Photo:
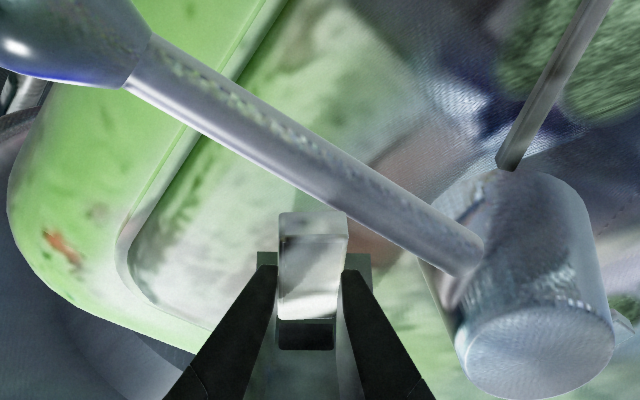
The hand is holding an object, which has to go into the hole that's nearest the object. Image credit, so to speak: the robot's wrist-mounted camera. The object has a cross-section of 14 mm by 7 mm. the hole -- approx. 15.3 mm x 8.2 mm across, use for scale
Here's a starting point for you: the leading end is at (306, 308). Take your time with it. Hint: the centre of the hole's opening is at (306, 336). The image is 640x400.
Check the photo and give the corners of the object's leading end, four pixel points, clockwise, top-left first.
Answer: (277, 296), (334, 294), (337, 319), (277, 321)
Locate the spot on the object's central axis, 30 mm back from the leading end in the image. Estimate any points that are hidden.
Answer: (312, 233)
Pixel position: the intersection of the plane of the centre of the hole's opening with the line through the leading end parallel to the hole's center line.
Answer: (303, 356)
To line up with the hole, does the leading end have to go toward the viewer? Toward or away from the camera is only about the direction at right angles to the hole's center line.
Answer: no
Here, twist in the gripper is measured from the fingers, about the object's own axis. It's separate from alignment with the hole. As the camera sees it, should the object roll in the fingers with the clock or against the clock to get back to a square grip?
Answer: with the clock
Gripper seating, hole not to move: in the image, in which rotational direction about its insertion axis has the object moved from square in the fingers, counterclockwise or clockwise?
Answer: Counterclockwise
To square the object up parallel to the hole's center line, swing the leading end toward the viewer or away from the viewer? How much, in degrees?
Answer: toward, 1 degree
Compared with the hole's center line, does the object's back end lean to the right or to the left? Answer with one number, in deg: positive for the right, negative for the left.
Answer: 0
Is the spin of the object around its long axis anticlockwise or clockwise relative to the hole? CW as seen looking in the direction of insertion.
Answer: anticlockwise
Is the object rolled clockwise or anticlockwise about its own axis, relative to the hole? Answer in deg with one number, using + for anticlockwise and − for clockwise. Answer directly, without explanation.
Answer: 3
